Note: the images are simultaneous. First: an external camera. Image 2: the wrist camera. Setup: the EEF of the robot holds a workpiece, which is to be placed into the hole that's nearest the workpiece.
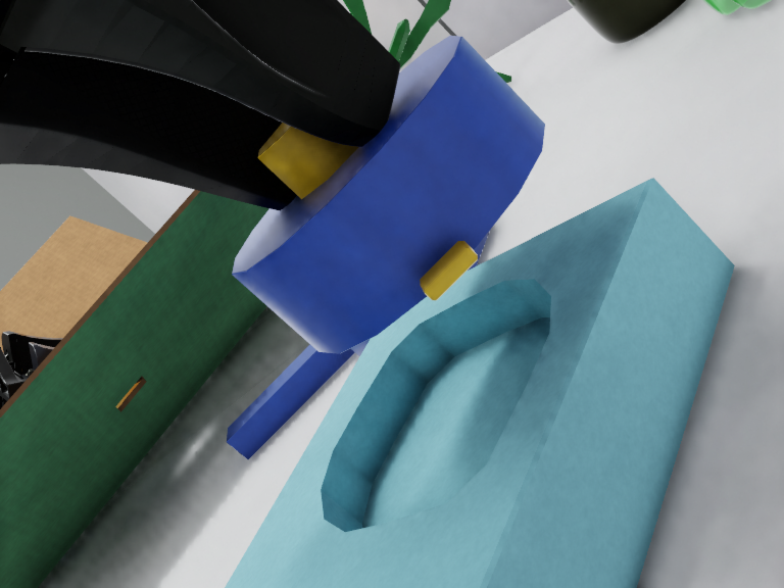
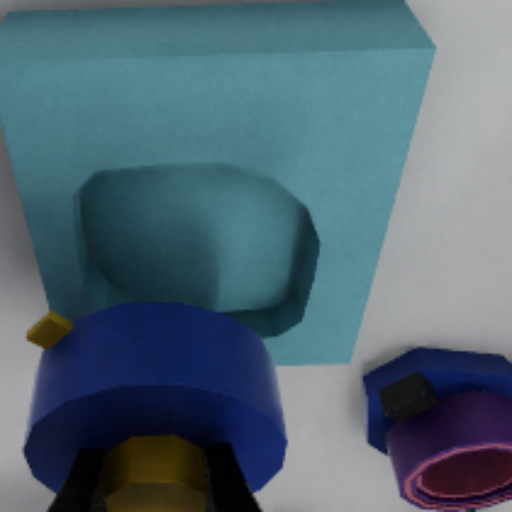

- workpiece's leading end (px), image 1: x=426, y=234
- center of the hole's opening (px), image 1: x=430, y=397
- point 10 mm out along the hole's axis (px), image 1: x=399, y=370
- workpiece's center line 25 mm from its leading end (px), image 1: x=347, y=157
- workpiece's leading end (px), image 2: x=156, y=381
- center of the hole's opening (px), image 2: x=198, y=265
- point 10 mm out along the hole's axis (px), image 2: x=199, y=288
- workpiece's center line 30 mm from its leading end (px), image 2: x=156, y=472
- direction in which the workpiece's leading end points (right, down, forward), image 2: [-0.02, -0.74, 0.67]
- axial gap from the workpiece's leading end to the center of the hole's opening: 26 mm
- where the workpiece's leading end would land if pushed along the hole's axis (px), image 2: x=157, y=318
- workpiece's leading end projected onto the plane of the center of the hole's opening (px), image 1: x=504, y=309
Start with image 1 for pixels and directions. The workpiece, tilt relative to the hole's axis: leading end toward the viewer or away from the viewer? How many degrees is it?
toward, 1 degree
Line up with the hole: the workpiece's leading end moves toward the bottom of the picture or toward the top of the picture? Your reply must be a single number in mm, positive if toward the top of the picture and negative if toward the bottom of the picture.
-27
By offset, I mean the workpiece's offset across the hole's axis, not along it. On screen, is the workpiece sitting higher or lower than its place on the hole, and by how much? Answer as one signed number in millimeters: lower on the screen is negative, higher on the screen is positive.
+27 mm
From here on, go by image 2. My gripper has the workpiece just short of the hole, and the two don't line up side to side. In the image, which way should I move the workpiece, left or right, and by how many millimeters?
Right, 13 mm
